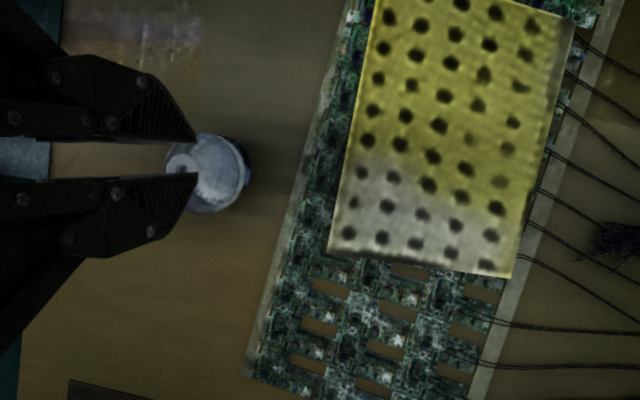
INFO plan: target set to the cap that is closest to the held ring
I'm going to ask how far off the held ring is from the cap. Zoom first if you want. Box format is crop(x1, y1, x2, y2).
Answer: crop(160, 80, 350, 270)
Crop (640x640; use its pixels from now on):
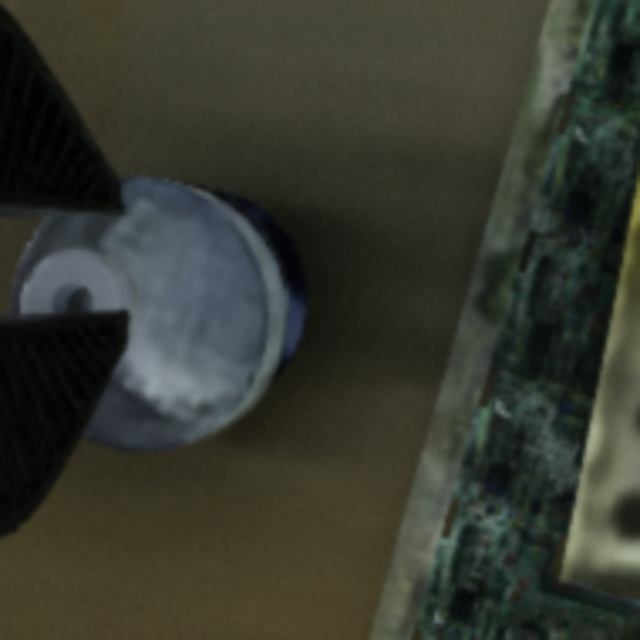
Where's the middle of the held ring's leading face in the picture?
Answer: [86, 307]
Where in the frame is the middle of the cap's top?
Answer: [134, 315]
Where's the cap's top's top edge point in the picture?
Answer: [134, 175]
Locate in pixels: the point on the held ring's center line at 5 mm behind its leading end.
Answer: [72, 304]
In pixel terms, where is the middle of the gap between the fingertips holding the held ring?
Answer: [45, 305]
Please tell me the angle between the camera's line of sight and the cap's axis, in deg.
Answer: 25 degrees
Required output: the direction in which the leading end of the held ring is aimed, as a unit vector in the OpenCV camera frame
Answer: [0.05, 0.03, 1.00]
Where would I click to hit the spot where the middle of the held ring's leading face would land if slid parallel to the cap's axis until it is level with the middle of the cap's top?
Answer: [177, 309]
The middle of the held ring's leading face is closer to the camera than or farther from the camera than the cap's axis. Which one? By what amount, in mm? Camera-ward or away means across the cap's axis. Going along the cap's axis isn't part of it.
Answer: Closer, 7.5 mm
